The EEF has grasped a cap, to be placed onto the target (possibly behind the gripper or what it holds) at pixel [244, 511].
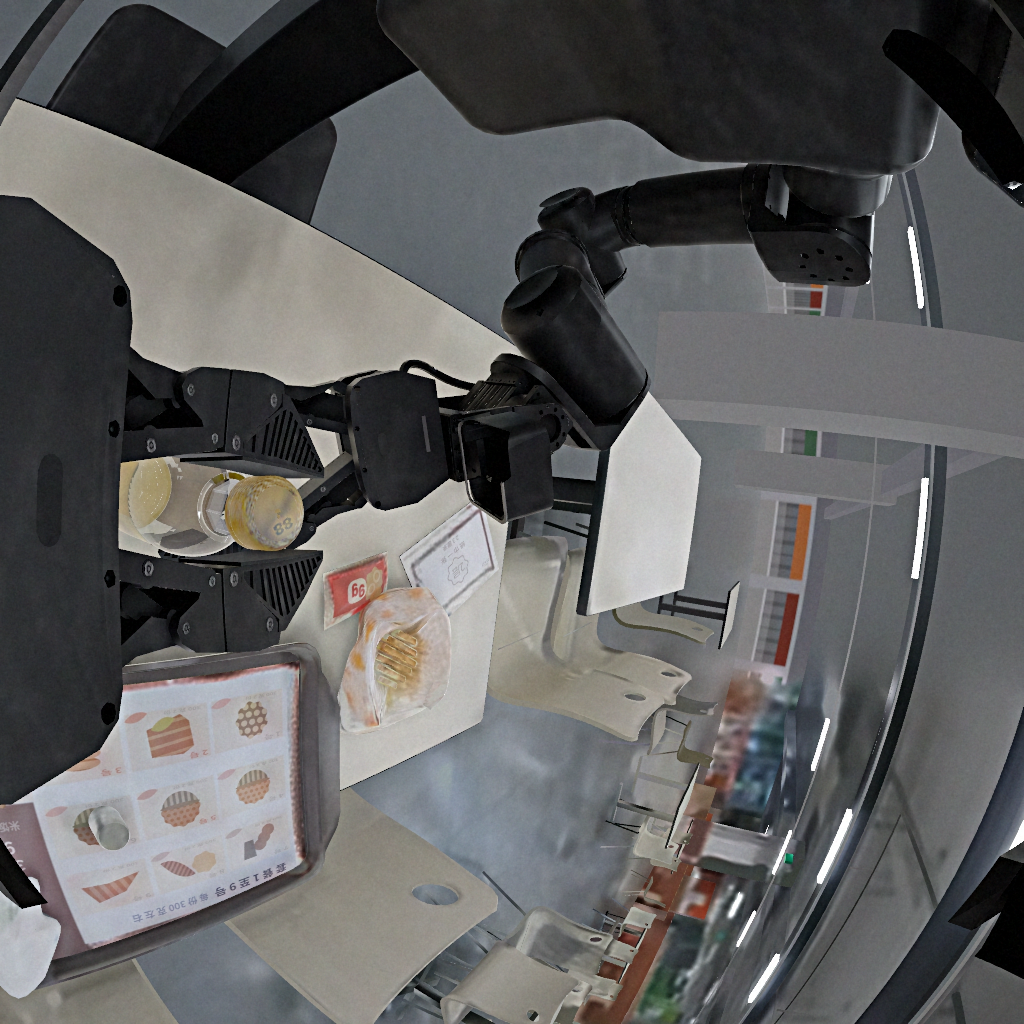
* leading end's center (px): (254, 512)
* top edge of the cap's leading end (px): (260, 476)
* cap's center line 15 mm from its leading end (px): (274, 513)
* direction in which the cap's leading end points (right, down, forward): [-0.88, -0.01, 0.48]
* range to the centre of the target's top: 22.5 cm
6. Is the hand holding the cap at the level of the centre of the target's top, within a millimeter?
no
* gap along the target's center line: 5.4 mm
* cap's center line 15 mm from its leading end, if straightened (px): (273, 516)
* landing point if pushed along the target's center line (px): (248, 511)
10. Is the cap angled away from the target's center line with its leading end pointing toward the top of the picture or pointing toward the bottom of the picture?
down
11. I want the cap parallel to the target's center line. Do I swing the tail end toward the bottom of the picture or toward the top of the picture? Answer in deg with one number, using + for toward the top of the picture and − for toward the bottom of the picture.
-5
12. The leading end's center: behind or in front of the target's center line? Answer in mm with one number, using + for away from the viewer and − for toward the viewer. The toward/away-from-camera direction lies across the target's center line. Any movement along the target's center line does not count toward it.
2.3
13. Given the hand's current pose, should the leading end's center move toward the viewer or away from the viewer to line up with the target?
toward
